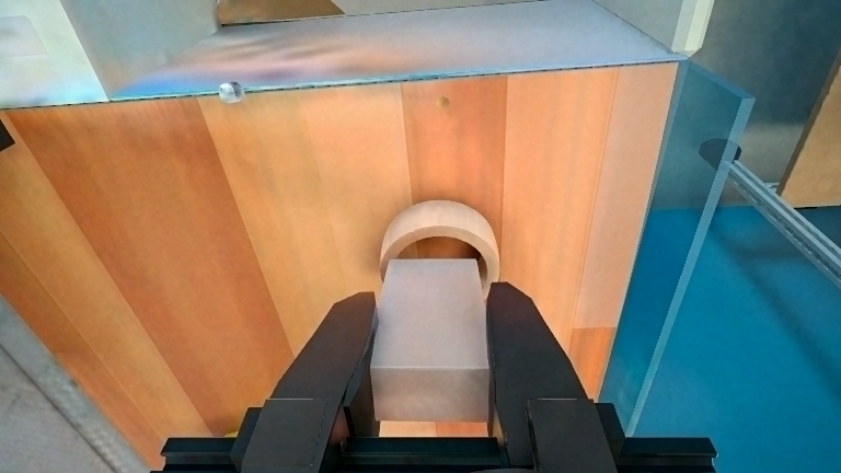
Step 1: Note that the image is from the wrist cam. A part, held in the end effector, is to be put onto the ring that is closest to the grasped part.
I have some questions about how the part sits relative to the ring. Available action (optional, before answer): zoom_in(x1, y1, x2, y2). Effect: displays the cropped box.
zoom_in(180, 53, 600, 473)
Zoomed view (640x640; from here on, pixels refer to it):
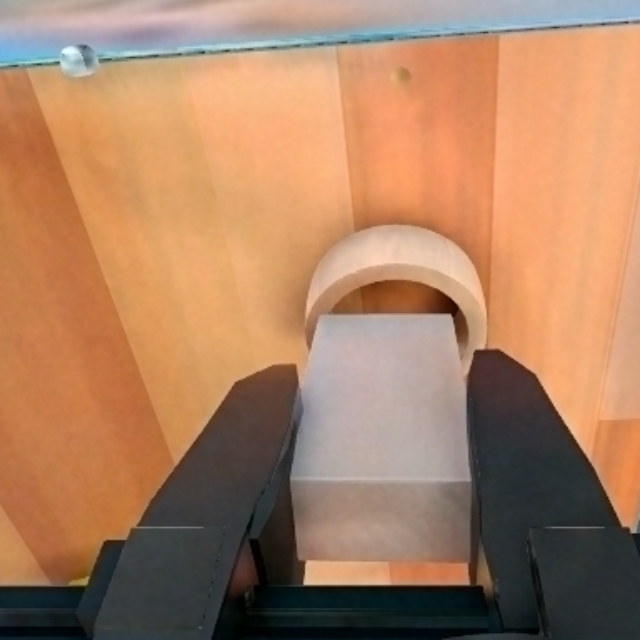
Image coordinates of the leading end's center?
(386, 375)
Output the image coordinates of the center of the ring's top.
(395, 338)
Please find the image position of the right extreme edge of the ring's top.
(488, 337)
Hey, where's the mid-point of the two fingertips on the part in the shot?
(382, 390)
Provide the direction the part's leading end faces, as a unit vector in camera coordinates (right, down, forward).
[0.04, -0.36, 0.93]
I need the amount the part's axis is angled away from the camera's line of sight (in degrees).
29
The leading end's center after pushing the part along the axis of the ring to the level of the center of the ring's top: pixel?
(386, 361)
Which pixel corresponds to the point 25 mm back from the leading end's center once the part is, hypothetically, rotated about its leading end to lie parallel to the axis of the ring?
(386, 467)
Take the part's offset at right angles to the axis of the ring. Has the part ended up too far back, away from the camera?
Yes
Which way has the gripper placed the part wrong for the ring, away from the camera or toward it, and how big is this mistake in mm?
Away from the camera, 6.9 mm.
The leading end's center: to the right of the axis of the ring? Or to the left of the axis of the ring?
left
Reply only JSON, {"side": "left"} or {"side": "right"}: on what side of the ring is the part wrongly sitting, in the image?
{"side": "left"}
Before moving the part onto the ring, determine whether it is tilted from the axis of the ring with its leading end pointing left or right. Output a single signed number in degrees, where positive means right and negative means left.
1
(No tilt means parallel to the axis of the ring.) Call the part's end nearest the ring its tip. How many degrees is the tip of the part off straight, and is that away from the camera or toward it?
16°, away from the camera
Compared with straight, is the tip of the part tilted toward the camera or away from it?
The tip is tilted 16° away from the camera.
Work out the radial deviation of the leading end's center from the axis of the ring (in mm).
7.2
